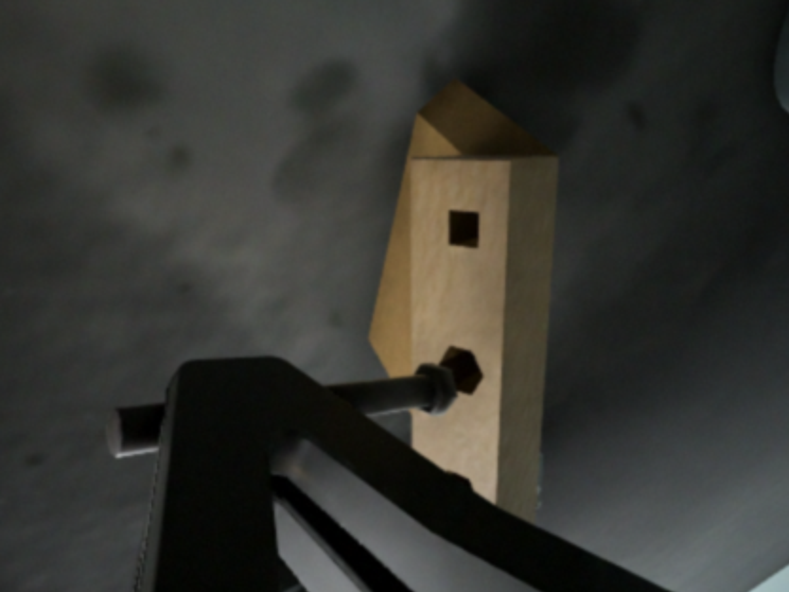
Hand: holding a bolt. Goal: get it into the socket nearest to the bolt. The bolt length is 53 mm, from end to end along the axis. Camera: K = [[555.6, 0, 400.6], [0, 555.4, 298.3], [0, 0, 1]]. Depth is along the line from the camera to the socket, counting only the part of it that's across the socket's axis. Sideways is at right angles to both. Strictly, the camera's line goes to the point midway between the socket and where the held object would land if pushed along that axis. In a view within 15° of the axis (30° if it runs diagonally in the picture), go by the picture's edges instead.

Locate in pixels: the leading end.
[440, 388]

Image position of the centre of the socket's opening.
[460, 370]

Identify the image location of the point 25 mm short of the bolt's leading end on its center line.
[322, 403]

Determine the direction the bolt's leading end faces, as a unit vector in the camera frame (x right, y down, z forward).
[0.74, 0.02, 0.68]

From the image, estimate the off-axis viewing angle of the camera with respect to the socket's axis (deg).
40

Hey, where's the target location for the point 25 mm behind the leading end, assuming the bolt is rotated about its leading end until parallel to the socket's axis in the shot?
[338, 445]

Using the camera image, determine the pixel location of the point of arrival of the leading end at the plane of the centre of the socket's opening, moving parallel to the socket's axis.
[476, 368]

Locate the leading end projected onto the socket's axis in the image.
[424, 389]

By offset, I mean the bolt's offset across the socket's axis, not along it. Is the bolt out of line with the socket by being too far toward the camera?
Yes

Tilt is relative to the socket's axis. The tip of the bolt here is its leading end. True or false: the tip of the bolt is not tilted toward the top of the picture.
True

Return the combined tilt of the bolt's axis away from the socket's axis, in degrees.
15
